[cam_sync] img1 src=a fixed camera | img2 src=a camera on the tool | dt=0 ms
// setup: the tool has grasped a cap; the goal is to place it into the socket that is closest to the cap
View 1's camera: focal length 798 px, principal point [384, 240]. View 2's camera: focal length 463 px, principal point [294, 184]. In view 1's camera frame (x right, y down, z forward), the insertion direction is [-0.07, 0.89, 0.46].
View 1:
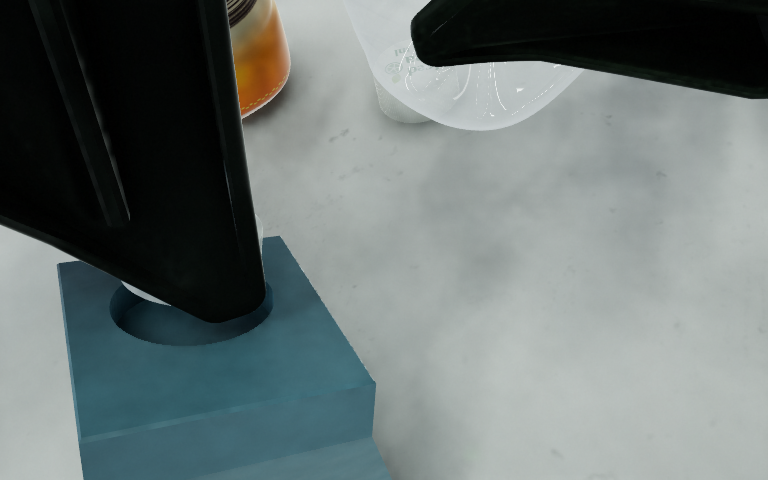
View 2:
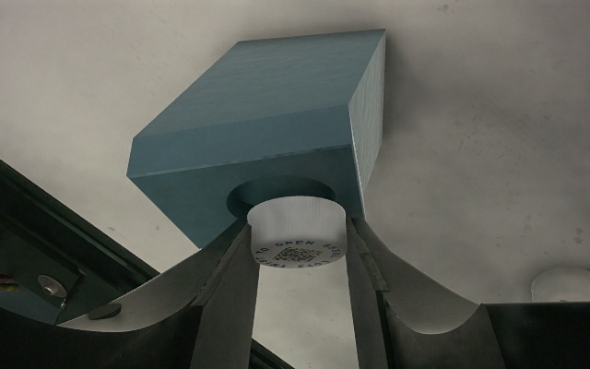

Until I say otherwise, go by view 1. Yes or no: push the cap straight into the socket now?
No. Tilt the cap's back end 4 deg left, pivoting on its leading end. Shift the cap 4 mm to the near side. Then slide it straight in.
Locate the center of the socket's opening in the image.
[193, 299]
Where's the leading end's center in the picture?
[190, 271]
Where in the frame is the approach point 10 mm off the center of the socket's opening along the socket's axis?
[191, 259]
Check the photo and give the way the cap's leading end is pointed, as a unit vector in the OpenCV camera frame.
[-0.14, 0.89, 0.44]
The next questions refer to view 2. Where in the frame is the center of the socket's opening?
[281, 204]
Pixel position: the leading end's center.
[296, 216]
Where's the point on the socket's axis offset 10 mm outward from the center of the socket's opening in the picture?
[282, 233]
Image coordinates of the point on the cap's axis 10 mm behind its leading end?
[297, 247]
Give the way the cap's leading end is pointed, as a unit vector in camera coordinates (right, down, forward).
[-0.03, -0.90, 0.44]
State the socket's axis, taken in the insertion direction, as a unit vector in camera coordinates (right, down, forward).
[-0.03, -0.86, 0.51]
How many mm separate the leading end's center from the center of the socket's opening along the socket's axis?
5 mm
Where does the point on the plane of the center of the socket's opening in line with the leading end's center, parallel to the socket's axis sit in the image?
[295, 203]
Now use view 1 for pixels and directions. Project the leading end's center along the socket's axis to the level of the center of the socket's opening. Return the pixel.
[191, 289]
